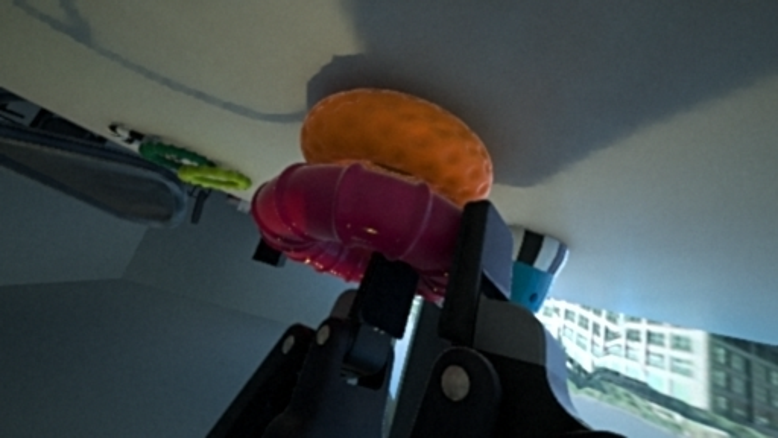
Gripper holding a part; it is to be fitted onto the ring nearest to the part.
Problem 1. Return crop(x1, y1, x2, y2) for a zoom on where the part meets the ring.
crop(240, 60, 530, 350)
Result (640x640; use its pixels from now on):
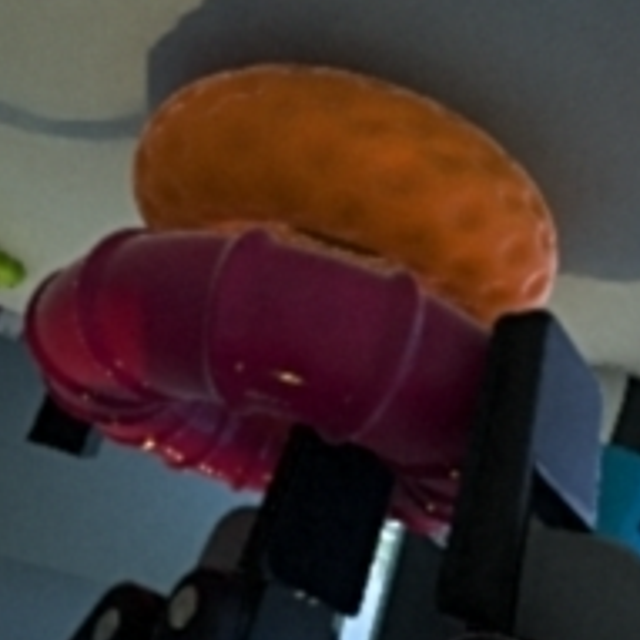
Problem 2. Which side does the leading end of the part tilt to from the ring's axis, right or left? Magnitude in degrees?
0 degrees
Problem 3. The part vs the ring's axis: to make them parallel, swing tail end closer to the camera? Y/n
No
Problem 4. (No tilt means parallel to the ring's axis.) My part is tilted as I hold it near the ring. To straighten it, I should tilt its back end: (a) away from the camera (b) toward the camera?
a
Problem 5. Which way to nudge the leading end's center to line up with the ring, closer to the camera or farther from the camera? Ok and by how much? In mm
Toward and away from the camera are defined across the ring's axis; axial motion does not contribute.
Hard to tell from this view: somewhere between 3.0 mm closer and 7.0 mm farther. I'd look again from closer, or from another side.
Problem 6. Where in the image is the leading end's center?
(309, 356)
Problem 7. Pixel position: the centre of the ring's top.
(322, 296)
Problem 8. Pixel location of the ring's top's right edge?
(489, 349)
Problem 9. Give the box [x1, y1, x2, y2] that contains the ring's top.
[151, 196, 503, 358]
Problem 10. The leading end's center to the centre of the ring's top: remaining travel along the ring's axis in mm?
14.1 mm
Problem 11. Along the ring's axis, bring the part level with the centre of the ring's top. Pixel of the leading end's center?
(329, 293)
